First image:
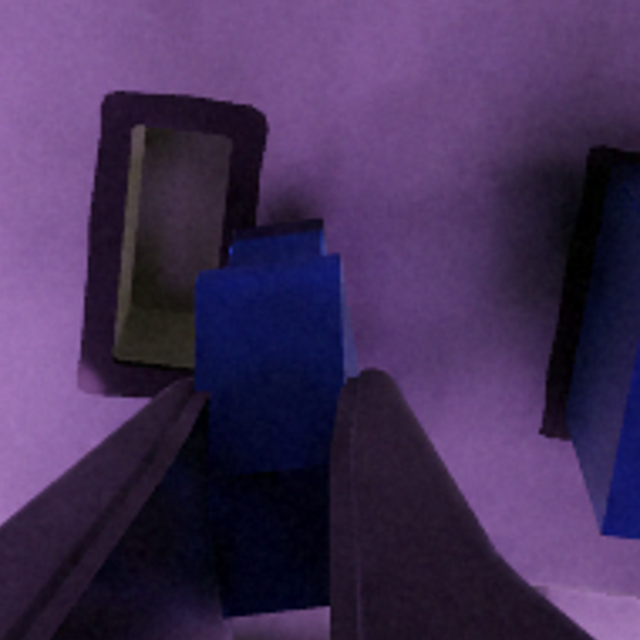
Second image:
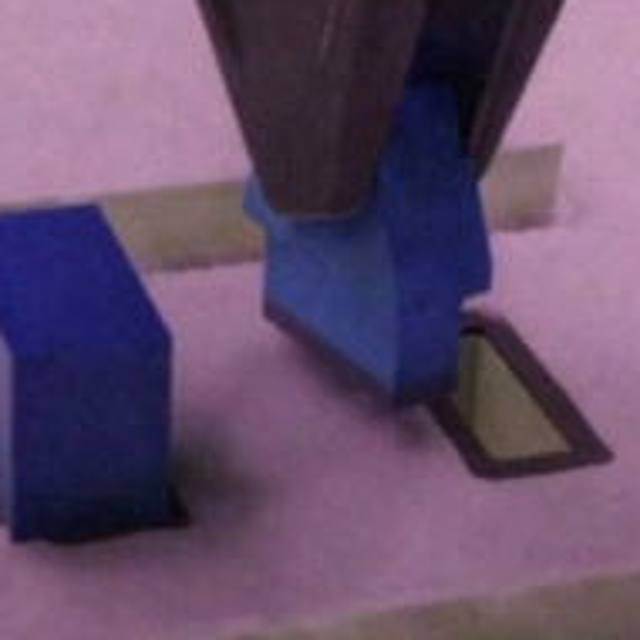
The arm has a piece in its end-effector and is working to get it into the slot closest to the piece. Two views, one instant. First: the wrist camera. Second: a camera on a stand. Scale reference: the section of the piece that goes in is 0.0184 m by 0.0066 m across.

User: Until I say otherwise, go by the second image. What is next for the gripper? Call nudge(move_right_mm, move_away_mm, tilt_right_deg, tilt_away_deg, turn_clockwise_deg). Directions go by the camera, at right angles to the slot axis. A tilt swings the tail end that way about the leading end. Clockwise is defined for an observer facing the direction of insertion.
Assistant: nudge(11.1, 0.3, 1, -2, 16)
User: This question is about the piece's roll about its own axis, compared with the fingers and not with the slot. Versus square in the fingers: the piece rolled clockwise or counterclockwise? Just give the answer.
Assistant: counterclockwise
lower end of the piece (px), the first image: (298, 336)
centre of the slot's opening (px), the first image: (170, 253)
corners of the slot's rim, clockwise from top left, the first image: (131, 123), (234, 135), (207, 376), (109, 364)
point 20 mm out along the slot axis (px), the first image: (136, 374)
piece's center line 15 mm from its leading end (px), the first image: (290, 443)
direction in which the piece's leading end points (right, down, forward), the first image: [0.03, -0.34, 0.94]
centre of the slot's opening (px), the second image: (488, 389)
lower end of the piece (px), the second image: (356, 352)
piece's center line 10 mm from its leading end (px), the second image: (363, 246)
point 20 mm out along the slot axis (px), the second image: (512, 177)
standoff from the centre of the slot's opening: 2.3 mm
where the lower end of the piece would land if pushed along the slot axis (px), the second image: (354, 376)
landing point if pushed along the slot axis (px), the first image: (299, 323)
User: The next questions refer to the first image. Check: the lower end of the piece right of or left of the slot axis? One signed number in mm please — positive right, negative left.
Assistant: +10.4
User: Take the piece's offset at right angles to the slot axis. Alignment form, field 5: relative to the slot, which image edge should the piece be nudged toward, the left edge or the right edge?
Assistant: Left edge
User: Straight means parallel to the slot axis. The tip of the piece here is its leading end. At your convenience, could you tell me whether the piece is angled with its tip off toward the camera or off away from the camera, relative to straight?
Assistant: Toward
